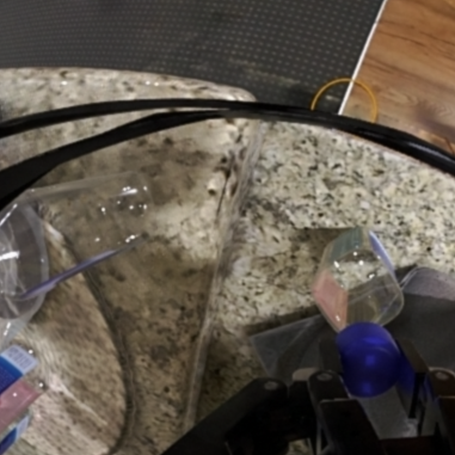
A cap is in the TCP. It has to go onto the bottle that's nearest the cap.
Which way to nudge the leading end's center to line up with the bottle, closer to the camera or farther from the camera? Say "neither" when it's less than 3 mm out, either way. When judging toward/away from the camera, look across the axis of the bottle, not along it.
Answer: farther
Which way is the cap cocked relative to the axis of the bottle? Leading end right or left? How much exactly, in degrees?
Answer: left, 9°
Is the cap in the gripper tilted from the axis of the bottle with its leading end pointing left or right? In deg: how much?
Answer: left, 9°
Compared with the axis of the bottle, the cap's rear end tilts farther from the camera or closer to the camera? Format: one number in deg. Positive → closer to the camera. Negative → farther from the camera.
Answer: 2
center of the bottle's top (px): (357,320)
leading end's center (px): (362,352)
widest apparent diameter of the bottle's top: 40 px
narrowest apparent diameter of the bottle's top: 36 px
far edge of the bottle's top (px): (357,338)
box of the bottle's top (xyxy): [337, 301, 377, 338]
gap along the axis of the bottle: 62 mm
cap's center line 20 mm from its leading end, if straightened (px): (362,374)
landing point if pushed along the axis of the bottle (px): (362,305)
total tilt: 10°
